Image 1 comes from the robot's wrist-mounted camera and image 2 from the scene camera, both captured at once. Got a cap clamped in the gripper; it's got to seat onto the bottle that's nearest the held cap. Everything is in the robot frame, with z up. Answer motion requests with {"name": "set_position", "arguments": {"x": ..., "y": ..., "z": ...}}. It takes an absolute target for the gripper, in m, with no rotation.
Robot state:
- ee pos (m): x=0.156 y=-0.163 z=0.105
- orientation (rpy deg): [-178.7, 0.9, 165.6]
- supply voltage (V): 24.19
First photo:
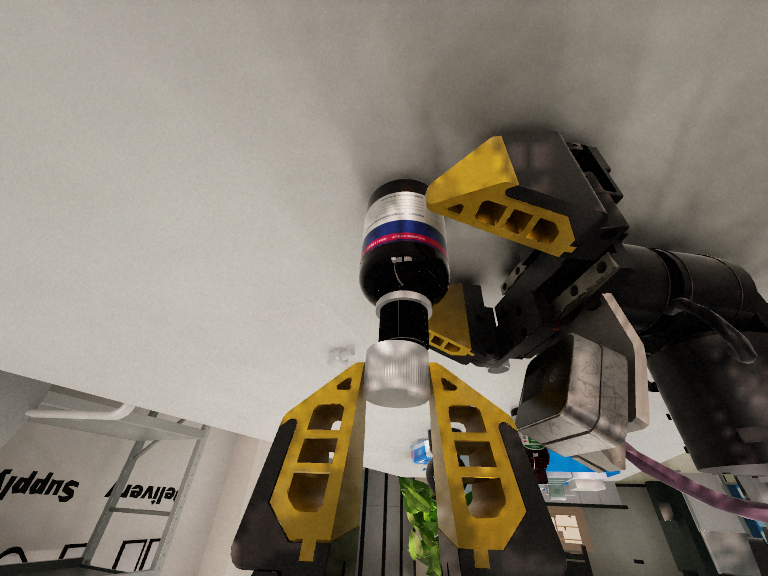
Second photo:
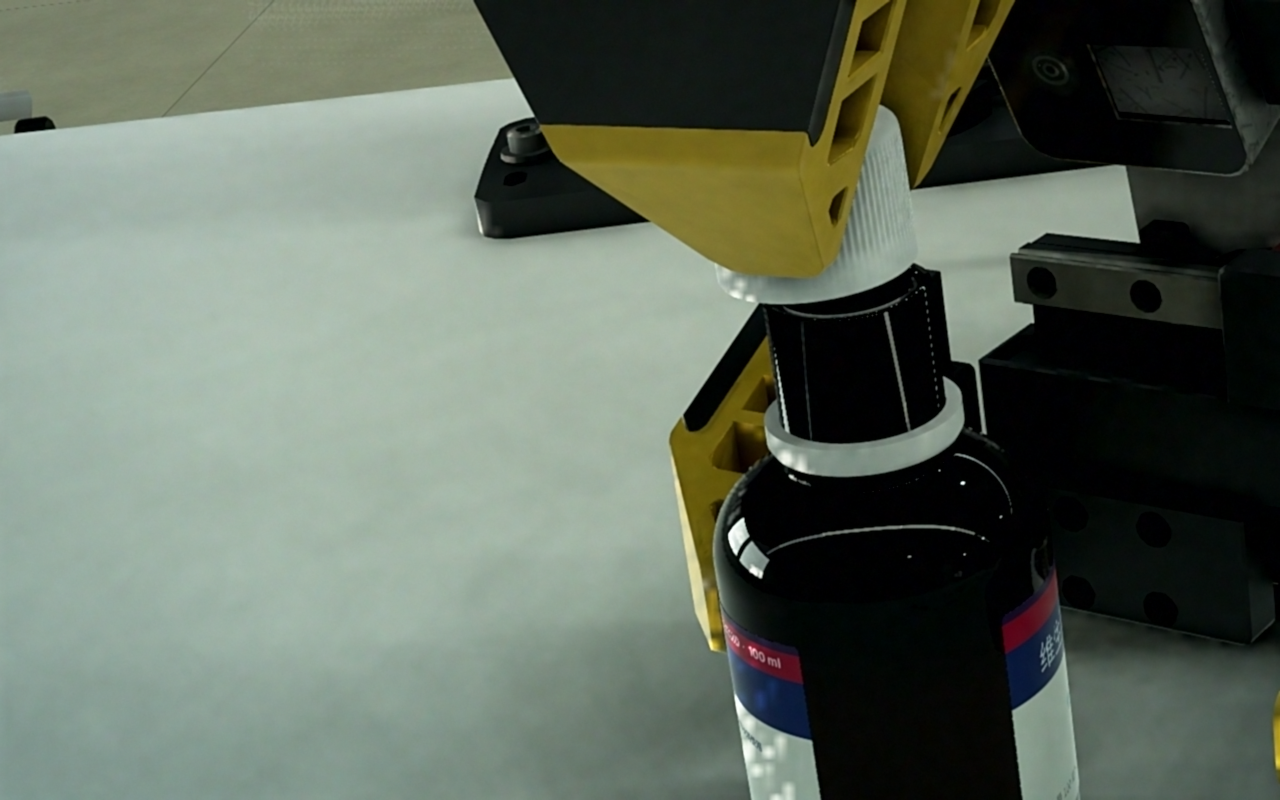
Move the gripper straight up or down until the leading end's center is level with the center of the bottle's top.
{"name": "set_position", "arguments": {"x": 0.156, "y": -0.163, "z": 0.101}}

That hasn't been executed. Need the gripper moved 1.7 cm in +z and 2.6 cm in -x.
{"name": "set_position", "arguments": {"x": 0.130, "y": -0.163, "z": 0.122}}
